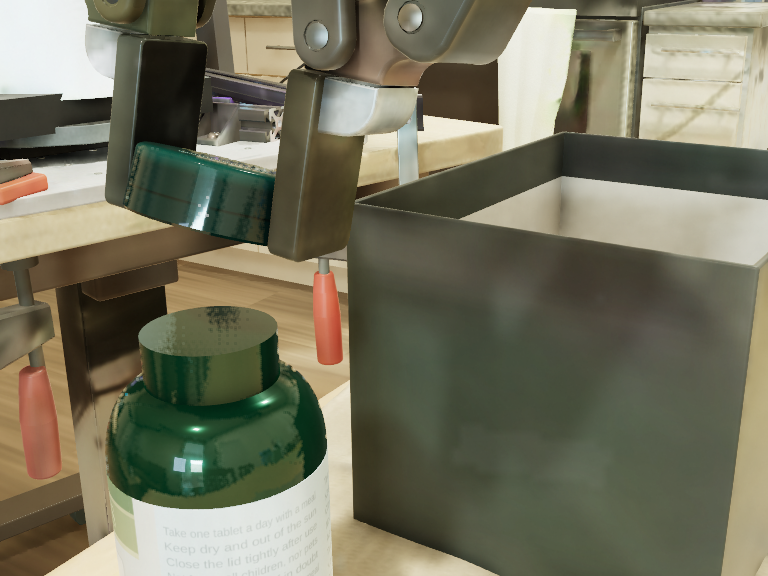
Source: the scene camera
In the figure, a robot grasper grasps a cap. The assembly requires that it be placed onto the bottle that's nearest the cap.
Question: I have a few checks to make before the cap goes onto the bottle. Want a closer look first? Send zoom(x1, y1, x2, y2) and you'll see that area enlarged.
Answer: zoom(60, 100, 350, 390)
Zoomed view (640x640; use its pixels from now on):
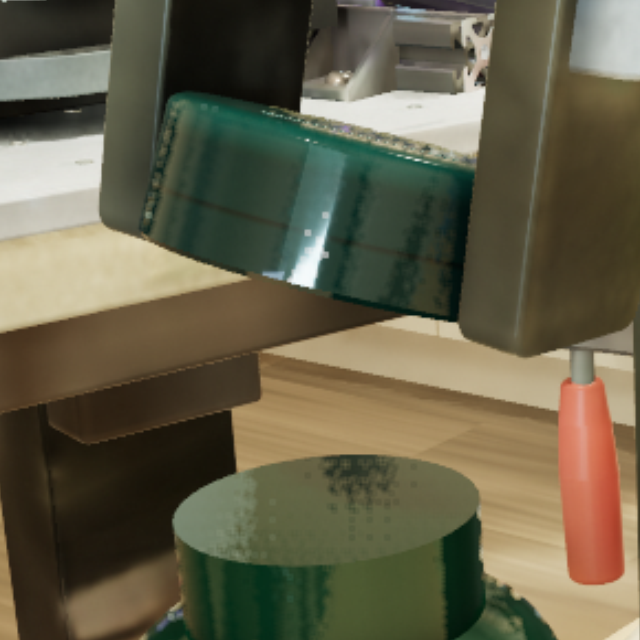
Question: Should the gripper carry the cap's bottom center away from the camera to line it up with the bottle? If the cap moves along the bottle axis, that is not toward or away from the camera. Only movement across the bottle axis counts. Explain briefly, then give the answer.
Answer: Bottom at (343, 278), bottle at (328, 506)
Gap along the axis ≈ 23.0 mm
Pushed straight on, it lands at (359, 497)
Its miss has a component of 5.8 px away from the camera
Scale that way ≈ 3.54 px/mm
Offset = 5.8 / 3.54 = 1.6 mm
Answer: No
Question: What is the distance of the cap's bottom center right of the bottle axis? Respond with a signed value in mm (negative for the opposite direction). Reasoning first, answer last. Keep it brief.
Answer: Bottom at (343, 278), bottle at (328, 506)
Gap along the axis ≈ 23.0 mm
Pushed straight on, it lands at (359, 497)
Its miss has a component of 32.0 px right
Scale that way ≈ 10.06 px/mm
Offset = 32.0 / 10.06 = 3.2 mm
Answer: +3.2
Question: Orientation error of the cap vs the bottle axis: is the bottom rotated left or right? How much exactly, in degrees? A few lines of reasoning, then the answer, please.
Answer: Bottom at (343, 278)
10 mm back along its center line: (365, 179)
If it were straight, that would be at (335, 178)
The difference has a component of 30.2 px right
At about 10.47 px/mm, that's 30.2 / 10.47 = 2.9 mm
Its tail end leans asin(2.9 / 10) = 17° that way, so its bottom points left
Answer: Left, 17°
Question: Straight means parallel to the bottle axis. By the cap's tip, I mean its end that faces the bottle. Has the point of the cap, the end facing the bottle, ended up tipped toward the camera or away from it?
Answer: Toward the camera
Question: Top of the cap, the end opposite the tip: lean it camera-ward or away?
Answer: Camera-ward
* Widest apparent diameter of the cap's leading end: 413 px
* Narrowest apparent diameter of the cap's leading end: 41 px
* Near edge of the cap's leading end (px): (356, 305)
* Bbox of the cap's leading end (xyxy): [137, 229, 540, 331]
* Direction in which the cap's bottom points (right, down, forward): [-0.24, 0.96, 0.12]
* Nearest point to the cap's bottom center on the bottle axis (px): (310, 285)
